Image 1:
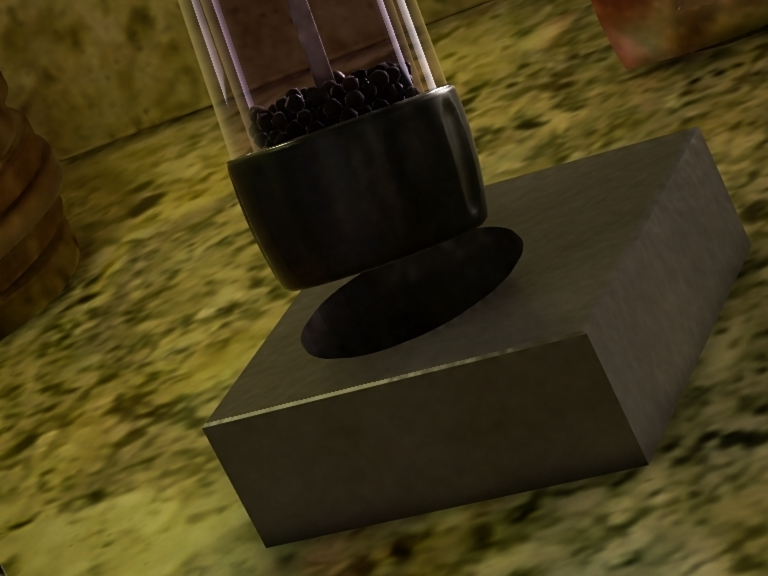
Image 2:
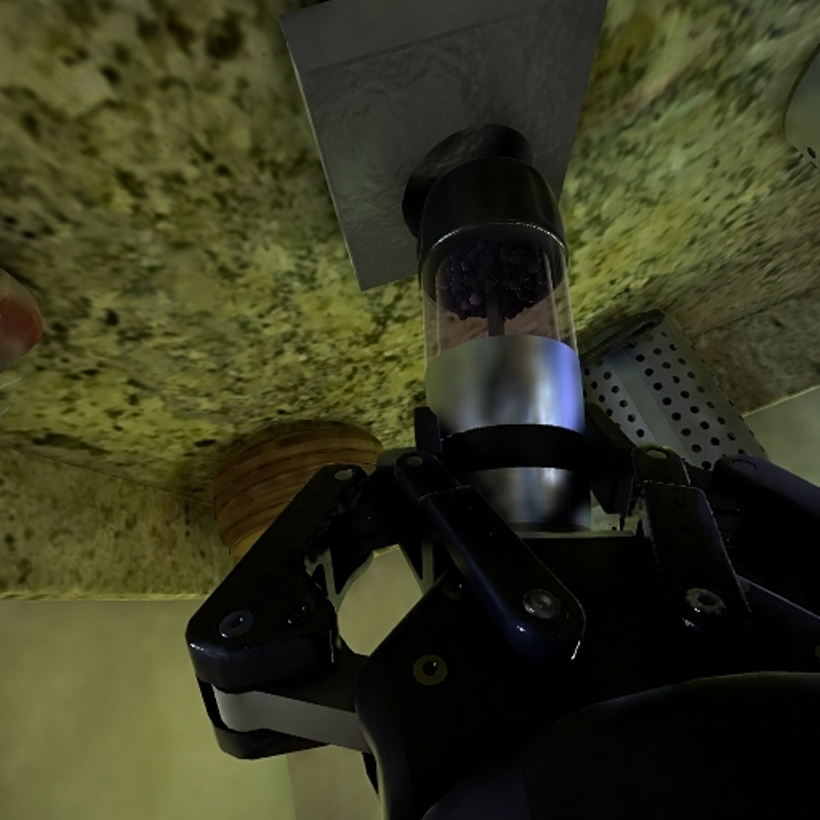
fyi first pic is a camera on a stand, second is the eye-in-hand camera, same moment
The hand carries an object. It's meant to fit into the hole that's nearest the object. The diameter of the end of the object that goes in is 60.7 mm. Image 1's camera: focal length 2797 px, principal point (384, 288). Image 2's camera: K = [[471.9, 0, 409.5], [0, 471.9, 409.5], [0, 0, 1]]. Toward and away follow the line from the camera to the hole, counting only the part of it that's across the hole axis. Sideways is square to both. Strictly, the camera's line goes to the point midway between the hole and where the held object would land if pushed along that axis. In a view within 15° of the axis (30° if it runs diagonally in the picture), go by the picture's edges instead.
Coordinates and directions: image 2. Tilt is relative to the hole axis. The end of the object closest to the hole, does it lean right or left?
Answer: It leans right.
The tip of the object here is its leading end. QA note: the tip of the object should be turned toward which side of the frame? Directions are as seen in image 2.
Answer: Left
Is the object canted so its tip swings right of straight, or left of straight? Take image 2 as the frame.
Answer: Right
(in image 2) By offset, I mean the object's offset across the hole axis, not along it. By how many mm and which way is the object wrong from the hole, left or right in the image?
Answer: 3.3 mm right
